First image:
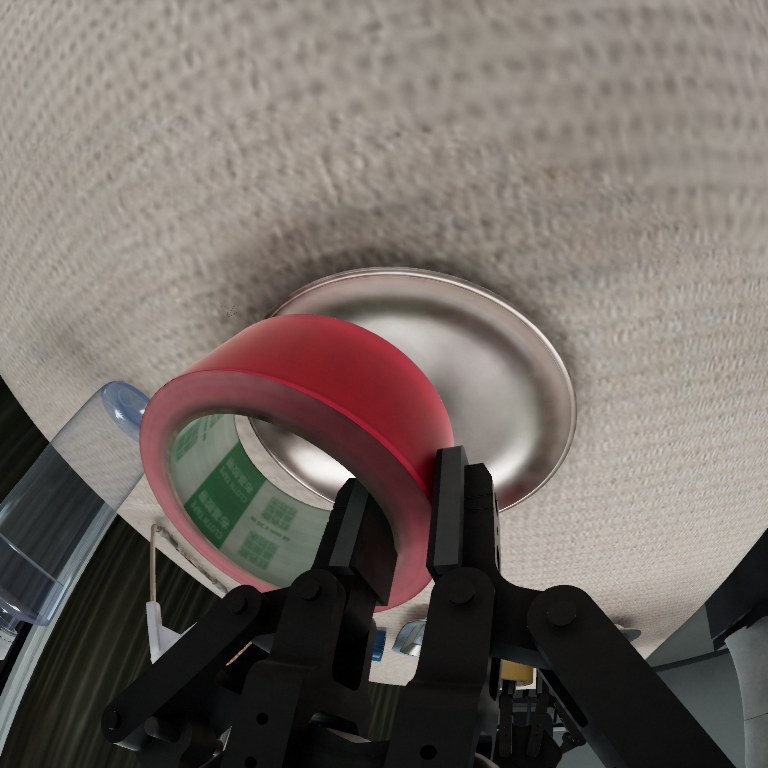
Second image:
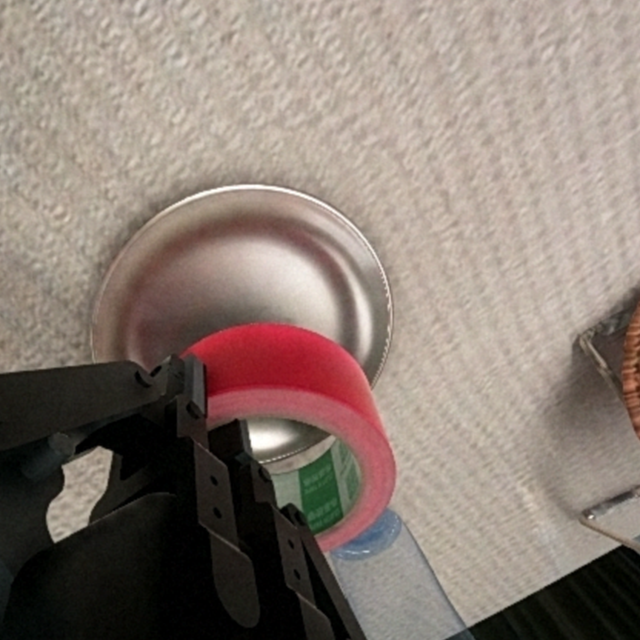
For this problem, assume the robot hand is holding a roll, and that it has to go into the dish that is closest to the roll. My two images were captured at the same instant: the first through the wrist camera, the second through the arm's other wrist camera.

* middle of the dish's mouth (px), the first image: [400, 435]
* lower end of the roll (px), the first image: [318, 442]
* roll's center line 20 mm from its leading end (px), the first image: [298, 474]
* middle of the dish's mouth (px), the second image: [248, 352]
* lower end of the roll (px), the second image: [264, 420]
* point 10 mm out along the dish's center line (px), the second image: [252, 362]
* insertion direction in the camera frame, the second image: [-0.16, -0.55, 0.82]
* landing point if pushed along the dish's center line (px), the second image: [259, 404]
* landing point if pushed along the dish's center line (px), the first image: [329, 417]
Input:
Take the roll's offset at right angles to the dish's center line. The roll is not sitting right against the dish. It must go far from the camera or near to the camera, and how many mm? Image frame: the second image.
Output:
Near to the camera, by 29.4 mm.
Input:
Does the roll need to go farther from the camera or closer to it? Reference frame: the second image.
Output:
Closer to the camera, by 29.4 mm.
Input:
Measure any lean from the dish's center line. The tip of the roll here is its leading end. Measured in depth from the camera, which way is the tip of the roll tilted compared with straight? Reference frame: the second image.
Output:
Toward the camera
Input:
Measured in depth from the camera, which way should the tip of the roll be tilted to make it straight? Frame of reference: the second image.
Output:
Away from the camera
